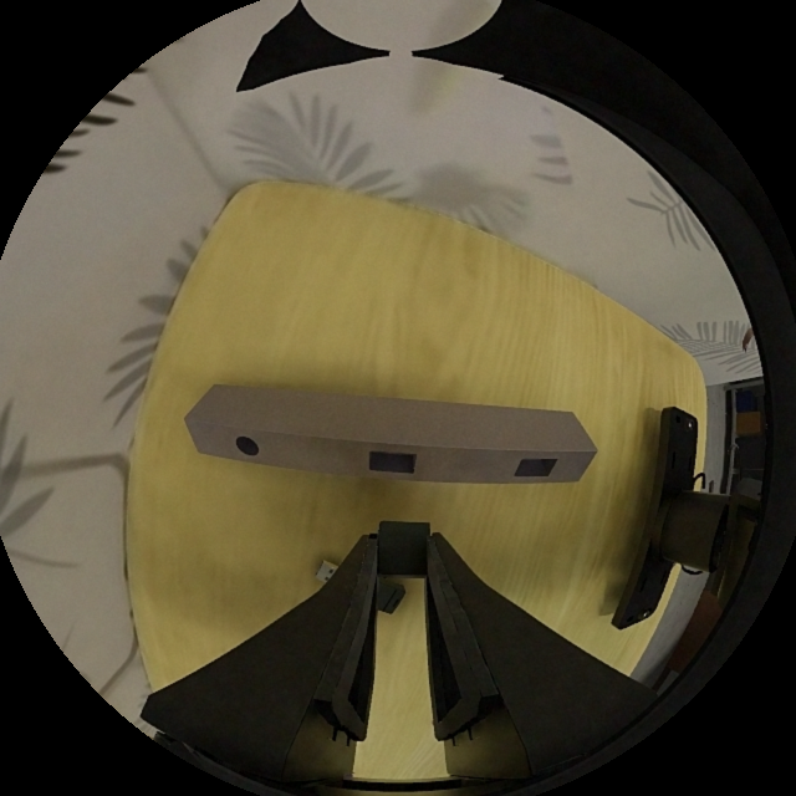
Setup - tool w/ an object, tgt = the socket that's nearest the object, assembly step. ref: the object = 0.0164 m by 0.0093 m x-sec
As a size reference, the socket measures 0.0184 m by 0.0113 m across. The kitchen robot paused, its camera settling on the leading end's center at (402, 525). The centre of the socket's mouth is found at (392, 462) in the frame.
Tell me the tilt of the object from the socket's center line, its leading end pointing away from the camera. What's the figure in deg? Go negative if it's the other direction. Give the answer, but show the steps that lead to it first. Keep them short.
If it were straight, the object would be seen about 59° from end-on
It's seen about 72° from end-on
Its rear end leans 72 - 59 = 13° away from the camera, so its leading end points towards the camera
So: -13
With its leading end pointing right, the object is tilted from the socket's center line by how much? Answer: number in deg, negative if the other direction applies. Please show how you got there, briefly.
Leading end at (402, 525)
10 mm back along its center line: (402, 554)
If it were straight, that would be at (402, 551)
The difference has a component of 0.8 px right
At about 3.21 px/mm, that's 0.8 / 3.21 = 0.2 mm
Its rear end leans asin(0.2 / 10) = 1° that way, so its leading end points left
So: -1
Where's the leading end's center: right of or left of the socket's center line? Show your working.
Leading end at (402, 525), socket at (392, 462)
Gap along the axis ≈ 28.8 mm
Pushed straight in, it lands at (403, 463)
Its miss has a component of 11.7 px right
Scale that way ≈ 2.52 px/mm
Offset = 11.7 / 2.52 = 4.6 mm
So: right
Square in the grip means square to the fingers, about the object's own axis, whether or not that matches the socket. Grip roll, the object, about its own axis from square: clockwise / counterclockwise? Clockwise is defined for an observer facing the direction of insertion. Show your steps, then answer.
Across its leading end, its midline runs from (378, 523) to (426, 526)
Square in the fingers, that would run from (378, 524) to (427, 524)
So it's rolled about 9° clockwise
So: clockwise
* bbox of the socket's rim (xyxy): [369, 450, 416, 473]
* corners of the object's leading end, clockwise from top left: (379, 519), (429, 521), (423, 529), (376, 527)
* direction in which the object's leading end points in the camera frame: [0.01, -0.74, 0.68]
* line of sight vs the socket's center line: 47°
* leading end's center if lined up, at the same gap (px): (388, 524)
